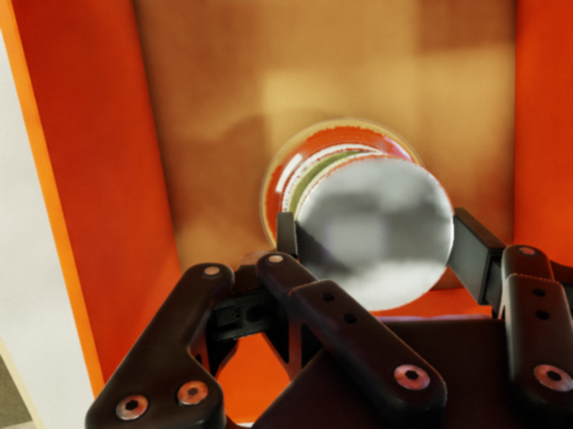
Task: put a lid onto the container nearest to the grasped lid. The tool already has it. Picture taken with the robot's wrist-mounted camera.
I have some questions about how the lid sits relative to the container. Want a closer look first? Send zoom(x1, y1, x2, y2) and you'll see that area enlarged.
zoom(220, 110, 520, 410)
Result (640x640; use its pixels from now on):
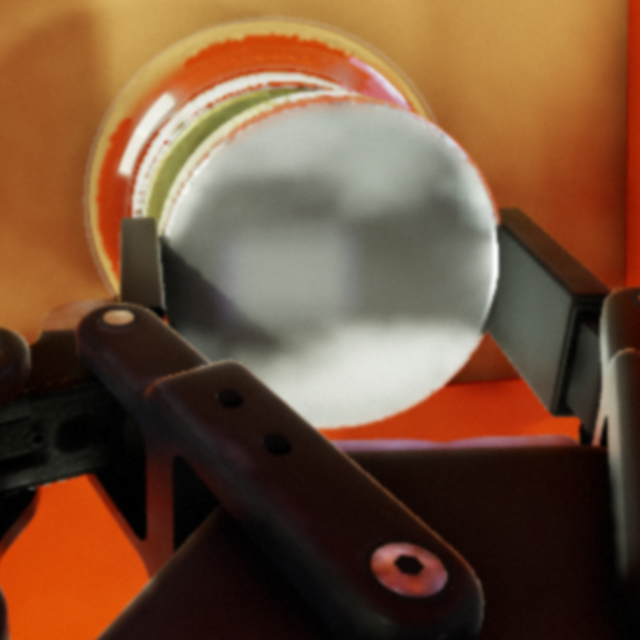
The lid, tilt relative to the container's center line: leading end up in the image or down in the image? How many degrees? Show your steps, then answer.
Leading end at (318, 253)
10 mm back along its center line: (328, 265)
If it were straight, that would be at (327, 267)
The difference has a component of 1.5 px up in the image
At about 5.2 px/mm, that's 1.5 / 5.2 = 0.3 mm
Its back end leans asin(0.3 / 10) = 2° that way, so its leading end points down in the image
So: 2° down
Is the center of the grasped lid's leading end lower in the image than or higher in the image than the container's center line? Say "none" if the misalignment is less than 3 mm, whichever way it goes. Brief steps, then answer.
Leading end at (318, 253), container at (282, 230)
Gap along the axis ≈ 2.7 mm
Pushed straight on, it lands at (315, 250)
Its miss has a component of 20.0 px down in the image
Scale that way ≈ 4.87 px/mm
Offset = 20.0 / 4.87 = 4.1 mm
So: lower
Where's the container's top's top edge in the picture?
(287, 80)
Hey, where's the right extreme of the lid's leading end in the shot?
(480, 254)
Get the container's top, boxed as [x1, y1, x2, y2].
[136, 83, 431, 366]
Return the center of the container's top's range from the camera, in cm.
17.4 cm
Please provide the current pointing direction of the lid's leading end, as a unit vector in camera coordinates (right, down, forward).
[0.01, -0.19, 0.98]
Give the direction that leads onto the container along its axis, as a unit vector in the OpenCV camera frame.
[0.02, -0.22, 0.98]
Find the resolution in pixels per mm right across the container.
5.0
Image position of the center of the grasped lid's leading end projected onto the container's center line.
(284, 233)
